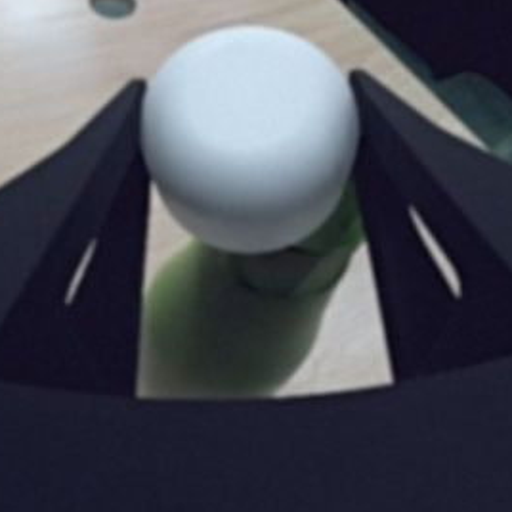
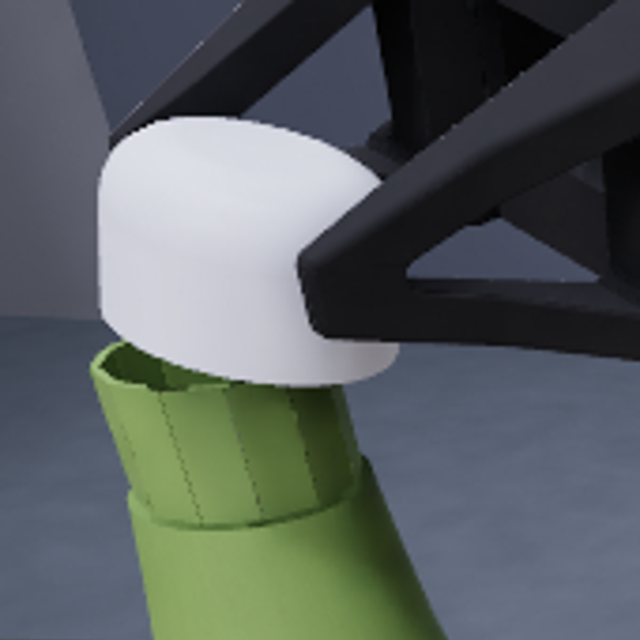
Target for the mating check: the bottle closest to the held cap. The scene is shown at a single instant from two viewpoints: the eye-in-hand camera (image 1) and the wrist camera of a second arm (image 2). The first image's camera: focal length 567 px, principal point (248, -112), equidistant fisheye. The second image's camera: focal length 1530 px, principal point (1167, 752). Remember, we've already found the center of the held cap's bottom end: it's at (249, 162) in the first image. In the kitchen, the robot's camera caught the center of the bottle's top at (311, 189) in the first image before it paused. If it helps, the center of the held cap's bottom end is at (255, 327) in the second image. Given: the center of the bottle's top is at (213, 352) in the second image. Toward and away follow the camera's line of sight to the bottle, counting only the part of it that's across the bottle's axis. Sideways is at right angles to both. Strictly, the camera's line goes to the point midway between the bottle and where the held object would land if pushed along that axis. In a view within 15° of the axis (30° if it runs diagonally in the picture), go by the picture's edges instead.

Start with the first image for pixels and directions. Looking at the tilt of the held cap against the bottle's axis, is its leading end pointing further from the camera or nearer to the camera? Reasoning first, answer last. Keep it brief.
Leading end at (249, 162)
30 mm back along its center line: (250, 95)
If it were straight, that would be at (286, 75)
The difference has a component of 29.4 px nearer to the camera
At about 3.84 px/mm, that's 29.4 / 3.84 = 7.7 mm
Its top leans asin(7.7 / 30) = 15° that way, so its leading end points further from the camera
Answer: further

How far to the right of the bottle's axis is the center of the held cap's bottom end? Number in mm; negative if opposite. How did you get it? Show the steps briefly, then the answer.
Leading end at (249, 162), bottle at (311, 189)
Gap along the axis ≈ 8.4 mm
Pushed straight on, it lands at (241, 181)
Its miss has a component of 65.2 px to the left
Scale that way ≈ 4.18 px/mm
Offset = 65.2 / 4.18 = 15.6 mm
Answer: -15.6

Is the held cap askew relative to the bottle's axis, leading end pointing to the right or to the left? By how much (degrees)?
right, 8°
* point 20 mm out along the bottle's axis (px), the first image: (339, 141)
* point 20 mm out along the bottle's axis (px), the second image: (177, 238)
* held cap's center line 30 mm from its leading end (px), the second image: (261, 151)
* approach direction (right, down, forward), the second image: [-0.05, 0.83, 0.56]
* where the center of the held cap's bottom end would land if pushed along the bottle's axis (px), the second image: (269, 374)

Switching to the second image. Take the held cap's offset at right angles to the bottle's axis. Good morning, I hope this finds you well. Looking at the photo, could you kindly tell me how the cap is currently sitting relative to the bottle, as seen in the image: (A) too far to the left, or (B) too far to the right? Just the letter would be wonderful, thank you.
B

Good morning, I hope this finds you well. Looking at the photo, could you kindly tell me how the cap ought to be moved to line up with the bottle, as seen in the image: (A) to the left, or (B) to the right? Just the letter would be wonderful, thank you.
A
